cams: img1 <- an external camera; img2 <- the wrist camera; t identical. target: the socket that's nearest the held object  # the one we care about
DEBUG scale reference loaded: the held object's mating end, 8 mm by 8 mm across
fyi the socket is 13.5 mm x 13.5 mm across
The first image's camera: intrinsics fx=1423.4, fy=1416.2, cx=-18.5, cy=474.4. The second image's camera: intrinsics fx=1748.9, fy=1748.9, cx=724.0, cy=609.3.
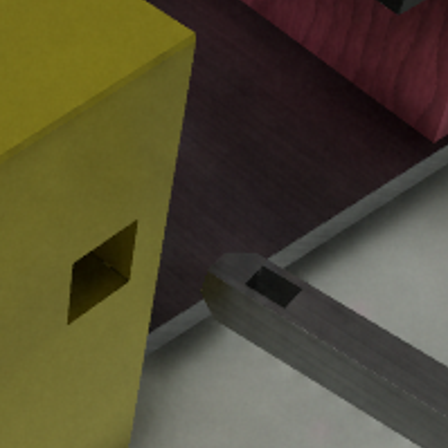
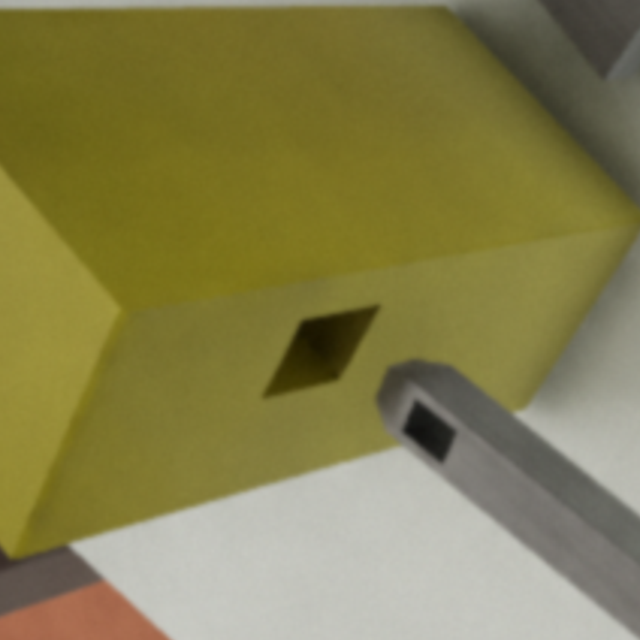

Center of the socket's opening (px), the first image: [102, 272]
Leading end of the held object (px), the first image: [212, 272]
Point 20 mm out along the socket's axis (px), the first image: [202, 349]
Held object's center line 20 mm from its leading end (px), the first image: [331, 344]
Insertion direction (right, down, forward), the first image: [-0.68, -0.61, 0.41]
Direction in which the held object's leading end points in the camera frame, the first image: [-0.78, -0.55, 0.30]
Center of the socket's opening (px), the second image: [321, 351]
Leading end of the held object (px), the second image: [394, 378]
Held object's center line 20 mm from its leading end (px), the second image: [517, 478]
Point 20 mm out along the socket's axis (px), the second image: [422, 465]
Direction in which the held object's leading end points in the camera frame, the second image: [-0.76, -0.61, 0.24]
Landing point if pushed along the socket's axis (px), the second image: [327, 302]
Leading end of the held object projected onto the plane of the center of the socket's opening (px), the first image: [147, 224]

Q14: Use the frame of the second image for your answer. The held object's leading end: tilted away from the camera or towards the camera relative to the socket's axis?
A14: Away

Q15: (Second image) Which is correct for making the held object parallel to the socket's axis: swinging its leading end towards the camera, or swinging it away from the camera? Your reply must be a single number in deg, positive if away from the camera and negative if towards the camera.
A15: -3

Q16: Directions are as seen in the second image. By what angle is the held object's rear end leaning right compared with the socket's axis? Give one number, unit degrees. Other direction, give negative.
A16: 9

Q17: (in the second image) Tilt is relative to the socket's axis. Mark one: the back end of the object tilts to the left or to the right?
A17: right

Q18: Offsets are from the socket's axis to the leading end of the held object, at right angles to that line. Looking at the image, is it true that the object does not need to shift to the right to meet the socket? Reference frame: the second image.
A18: Yes

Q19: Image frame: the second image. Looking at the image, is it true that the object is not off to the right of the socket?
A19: No

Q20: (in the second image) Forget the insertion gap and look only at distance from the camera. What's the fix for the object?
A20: Move it away from the camera.
